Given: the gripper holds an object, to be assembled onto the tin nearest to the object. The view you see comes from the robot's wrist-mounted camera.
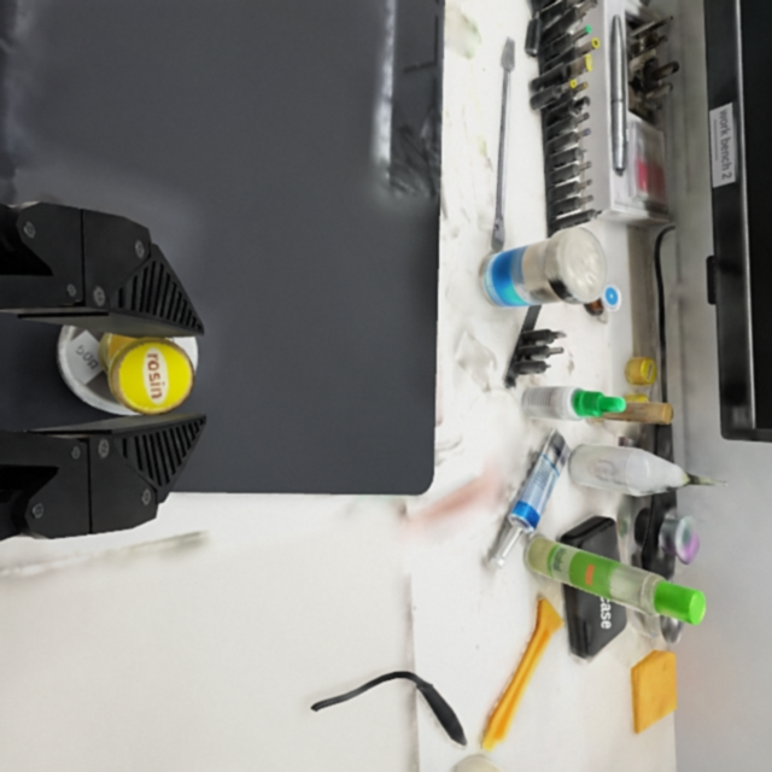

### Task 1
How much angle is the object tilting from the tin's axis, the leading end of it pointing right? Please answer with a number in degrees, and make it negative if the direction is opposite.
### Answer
-1
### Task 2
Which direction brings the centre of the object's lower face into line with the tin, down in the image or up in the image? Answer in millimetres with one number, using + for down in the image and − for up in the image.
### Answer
-11.3
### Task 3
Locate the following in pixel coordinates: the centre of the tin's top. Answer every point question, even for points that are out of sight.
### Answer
(140, 351)
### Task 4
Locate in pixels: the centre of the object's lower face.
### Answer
(150, 376)
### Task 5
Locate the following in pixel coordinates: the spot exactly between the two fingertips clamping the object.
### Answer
(170, 375)
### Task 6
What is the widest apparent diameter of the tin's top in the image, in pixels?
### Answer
68 px
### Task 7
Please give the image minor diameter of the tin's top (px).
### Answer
61 px
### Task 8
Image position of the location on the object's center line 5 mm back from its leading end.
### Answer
(153, 376)
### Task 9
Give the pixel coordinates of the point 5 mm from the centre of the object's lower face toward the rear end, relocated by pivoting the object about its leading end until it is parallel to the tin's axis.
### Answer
(153, 375)
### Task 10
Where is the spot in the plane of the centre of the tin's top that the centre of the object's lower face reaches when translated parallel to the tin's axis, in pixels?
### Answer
(138, 377)
